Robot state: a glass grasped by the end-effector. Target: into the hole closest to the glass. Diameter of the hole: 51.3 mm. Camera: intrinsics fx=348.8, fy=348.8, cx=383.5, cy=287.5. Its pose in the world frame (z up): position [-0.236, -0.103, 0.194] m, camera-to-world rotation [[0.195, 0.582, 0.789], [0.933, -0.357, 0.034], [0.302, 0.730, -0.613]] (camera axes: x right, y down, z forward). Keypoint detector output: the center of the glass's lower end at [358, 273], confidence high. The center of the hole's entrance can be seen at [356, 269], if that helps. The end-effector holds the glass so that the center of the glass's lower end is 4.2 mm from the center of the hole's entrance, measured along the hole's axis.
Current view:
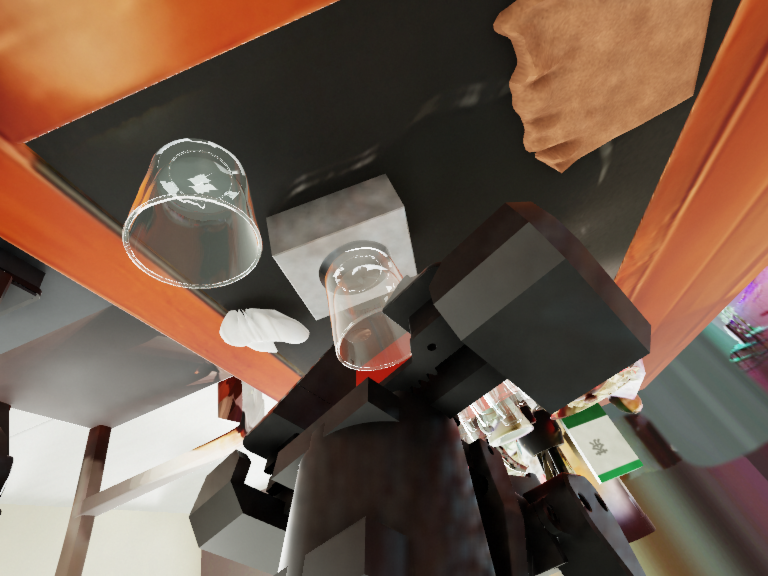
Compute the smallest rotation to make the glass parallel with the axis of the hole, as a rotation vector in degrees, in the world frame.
[1, 5, 0]

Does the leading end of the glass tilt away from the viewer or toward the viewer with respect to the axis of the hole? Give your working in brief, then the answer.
Leading end at [358, 273]
50 mm back along its center line: [381, 330]
If it were straight, that would be at [380, 334]
The difference has a component of 3.7 px toward the viewer
At about 0.91 px/mm, that's 3.7 / 0.91 = 4.1 mm
Its rear end leans asin(4.1 / 50) = 5° that way, so its leading end points away from the viewer
=> away

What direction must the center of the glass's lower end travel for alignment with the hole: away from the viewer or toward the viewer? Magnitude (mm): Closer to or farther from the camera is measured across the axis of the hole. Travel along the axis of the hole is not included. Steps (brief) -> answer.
Leading end at [358, 273], hole at [356, 269]
Gap along the axis ≈ 4.2 mm
Pushed straight in, it lands at [356, 269]
Its miss has a component of 0.4 px toward the viewer
Scale that way ≈ 1.0 px/mm
Offset = 0.4 / 1.0 = 0.4 mm
=> away, 0.4 mm

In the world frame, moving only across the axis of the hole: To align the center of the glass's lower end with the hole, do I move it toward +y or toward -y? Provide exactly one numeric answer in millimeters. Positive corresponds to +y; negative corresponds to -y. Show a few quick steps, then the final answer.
Move to the right ≈ -0.5 mm, along [0.03, 1.00, 0.00]
Move away from the viewer ≈ 0.4 mm, along [1.00, -0.03, 0.00]
y: -0.5 × 1.0 + 0.4 × -0.03 = -0.5 mm
=> -0.5

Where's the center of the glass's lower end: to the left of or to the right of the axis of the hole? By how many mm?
right, 0.5 mm

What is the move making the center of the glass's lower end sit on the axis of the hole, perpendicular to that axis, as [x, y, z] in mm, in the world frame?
[0.4, -0.5, 0.0]

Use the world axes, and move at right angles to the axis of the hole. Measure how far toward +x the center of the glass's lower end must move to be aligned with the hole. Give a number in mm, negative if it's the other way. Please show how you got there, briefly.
Move to the right ≈ -0.5 mm, along [0.03, 1.00, 0.00]
Move away from the viewer ≈ 0.4 mm, along [1.00, -0.03, 0.00]
x: -0.5 × 0.03 + 0.4 × 1.0 = 0.4 mm
=> +0.4

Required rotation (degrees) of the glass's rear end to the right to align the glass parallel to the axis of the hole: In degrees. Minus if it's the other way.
-1

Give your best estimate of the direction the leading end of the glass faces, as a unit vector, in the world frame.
[0.08, -0.02, -1.00]
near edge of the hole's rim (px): [346, 243]
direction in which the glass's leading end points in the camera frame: [-0.31, -0.67, 0.67]
